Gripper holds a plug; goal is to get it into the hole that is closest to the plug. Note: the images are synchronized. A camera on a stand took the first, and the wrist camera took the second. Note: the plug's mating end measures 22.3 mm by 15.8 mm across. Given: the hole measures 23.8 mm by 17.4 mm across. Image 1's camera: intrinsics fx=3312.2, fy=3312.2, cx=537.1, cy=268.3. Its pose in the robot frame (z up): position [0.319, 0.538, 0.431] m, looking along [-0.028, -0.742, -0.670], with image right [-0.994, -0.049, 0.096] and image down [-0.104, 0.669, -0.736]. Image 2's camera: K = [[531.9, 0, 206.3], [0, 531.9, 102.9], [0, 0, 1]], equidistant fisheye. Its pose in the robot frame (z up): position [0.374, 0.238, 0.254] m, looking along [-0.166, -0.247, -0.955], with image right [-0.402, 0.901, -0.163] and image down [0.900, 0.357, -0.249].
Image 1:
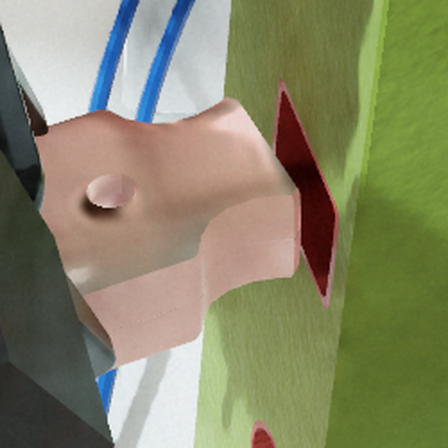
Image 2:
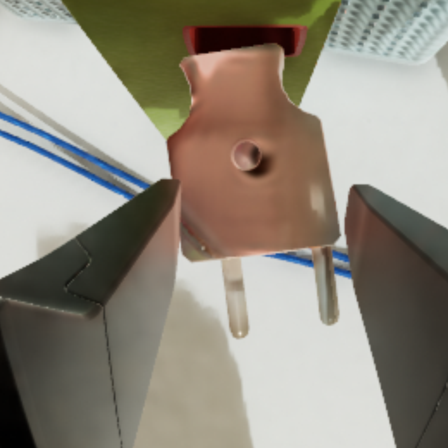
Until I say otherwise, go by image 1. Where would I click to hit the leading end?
[270, 183]
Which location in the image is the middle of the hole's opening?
[303, 193]
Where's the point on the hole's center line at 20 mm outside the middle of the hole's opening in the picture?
[155, 218]
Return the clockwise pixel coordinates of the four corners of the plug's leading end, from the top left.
[238, 89], [308, 192], [303, 279], [235, 175]
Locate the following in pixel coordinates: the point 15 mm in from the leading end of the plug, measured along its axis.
[164, 211]
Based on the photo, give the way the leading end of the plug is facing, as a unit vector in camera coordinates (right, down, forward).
[0.88, -0.25, 0.39]
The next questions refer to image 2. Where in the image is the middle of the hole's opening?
[244, 42]
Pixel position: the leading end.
[233, 57]
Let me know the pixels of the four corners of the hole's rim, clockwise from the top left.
[187, 27], [302, 26], [294, 55], [194, 55]
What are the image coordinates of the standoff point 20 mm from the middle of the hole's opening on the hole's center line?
[245, 131]
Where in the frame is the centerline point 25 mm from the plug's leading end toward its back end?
[247, 171]
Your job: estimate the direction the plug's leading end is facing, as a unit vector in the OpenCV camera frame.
[-0.11, -0.96, 0.26]
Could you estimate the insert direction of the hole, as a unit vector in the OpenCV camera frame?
[0.01, -0.97, 0.25]
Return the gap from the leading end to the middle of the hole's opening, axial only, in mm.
3.7 mm
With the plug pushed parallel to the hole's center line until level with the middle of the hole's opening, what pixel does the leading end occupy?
[233, 42]
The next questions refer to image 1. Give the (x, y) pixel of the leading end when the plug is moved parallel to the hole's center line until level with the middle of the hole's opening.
[297, 179]
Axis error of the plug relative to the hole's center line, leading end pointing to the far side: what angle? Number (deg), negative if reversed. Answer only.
5
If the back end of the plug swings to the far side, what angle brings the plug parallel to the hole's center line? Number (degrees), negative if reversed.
5
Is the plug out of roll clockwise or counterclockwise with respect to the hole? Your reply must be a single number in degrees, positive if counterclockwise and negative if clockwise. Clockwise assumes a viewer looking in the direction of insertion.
6
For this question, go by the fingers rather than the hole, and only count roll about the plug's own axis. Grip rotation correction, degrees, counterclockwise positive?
-8°
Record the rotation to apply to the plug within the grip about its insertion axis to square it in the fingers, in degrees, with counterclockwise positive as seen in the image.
-8°
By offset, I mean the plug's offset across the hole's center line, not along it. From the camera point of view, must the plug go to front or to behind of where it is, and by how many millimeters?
To front, 1.7 mm
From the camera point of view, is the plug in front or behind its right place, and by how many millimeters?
Behind, 1.7 mm
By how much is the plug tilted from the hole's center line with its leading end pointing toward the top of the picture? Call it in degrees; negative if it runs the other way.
5
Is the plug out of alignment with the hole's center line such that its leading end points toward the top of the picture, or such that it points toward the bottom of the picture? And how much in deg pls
up, 5 degrees
